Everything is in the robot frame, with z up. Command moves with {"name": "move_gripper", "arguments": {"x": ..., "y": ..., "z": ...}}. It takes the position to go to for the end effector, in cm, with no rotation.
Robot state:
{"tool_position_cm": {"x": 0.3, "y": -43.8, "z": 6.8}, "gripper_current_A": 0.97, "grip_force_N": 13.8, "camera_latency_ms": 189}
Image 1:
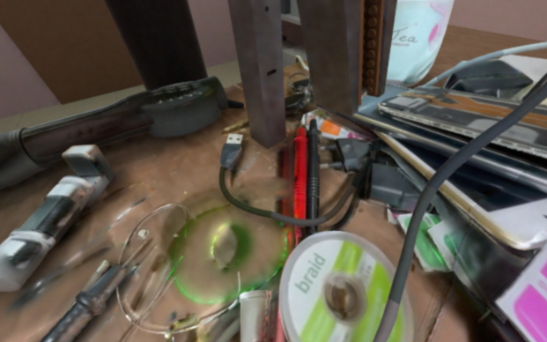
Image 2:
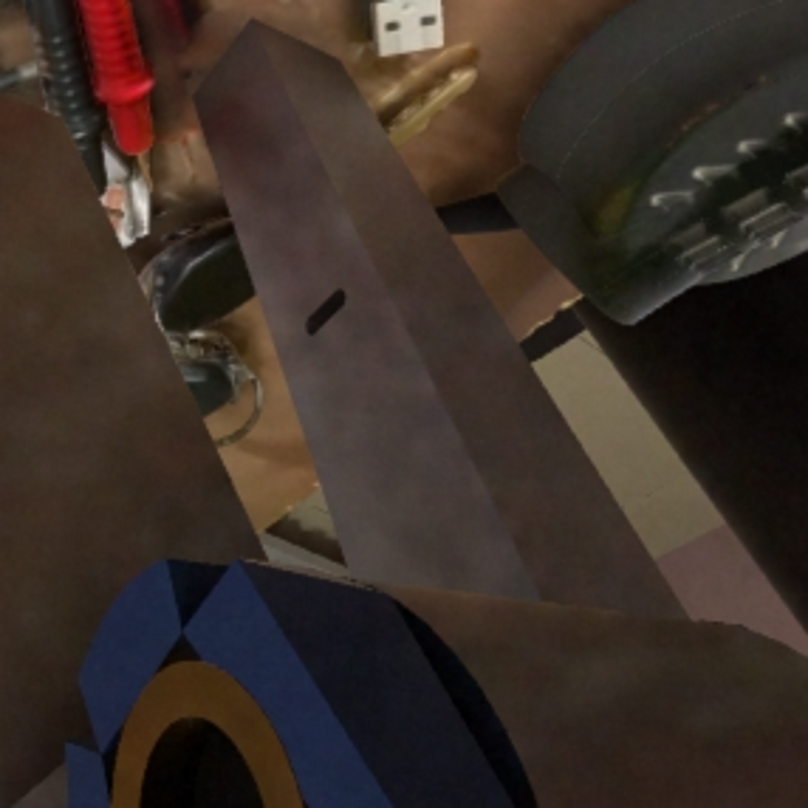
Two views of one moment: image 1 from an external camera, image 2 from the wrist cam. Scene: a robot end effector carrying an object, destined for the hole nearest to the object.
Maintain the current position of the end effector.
{"name": "move_gripper", "arguments": {"x": 0.3, "y": -43.8, "z": 6.8}}
